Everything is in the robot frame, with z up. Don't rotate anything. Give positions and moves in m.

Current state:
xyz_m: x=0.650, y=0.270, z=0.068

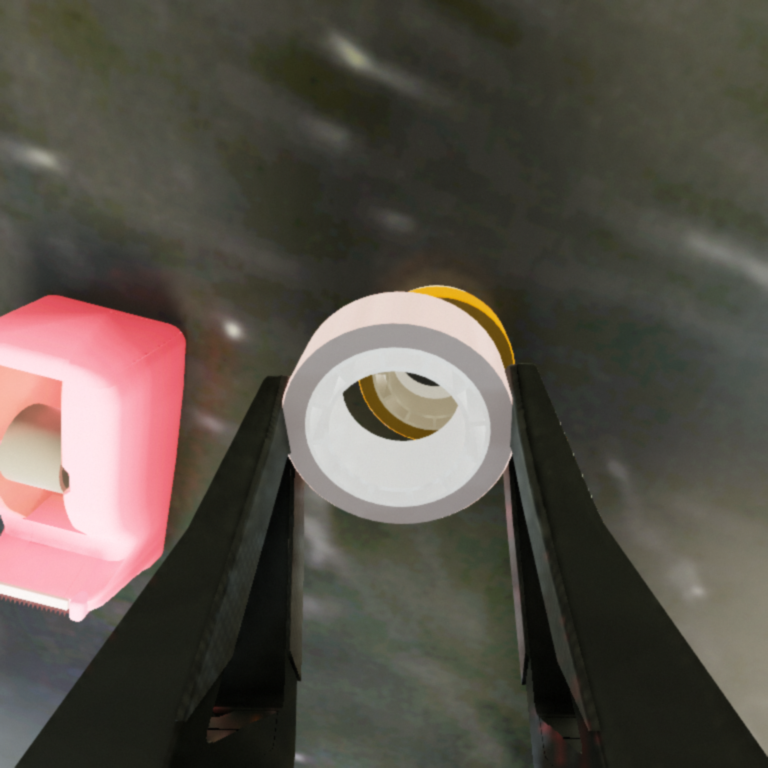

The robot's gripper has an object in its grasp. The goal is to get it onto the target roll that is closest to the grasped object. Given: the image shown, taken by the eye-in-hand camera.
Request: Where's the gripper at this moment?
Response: x=0.650, y=0.270, z=0.068
